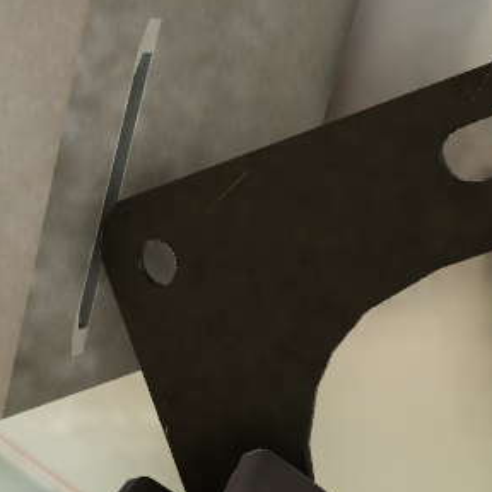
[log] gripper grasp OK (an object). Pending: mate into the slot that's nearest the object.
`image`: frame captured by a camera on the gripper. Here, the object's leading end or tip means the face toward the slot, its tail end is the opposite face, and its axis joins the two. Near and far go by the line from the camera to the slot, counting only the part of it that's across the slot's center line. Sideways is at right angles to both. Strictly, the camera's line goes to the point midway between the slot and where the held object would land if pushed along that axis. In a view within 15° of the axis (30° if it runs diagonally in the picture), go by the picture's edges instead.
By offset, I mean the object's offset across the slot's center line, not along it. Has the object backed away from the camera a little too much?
No
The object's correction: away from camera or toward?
Away from the camera.
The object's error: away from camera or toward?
Toward the camera.
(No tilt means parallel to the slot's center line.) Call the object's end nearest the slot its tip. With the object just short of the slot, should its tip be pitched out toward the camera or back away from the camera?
Back away from the camera
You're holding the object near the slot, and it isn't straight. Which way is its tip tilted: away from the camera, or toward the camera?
toward
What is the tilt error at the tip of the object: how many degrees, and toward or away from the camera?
6° toward the camera
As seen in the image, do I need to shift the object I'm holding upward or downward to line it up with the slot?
upward
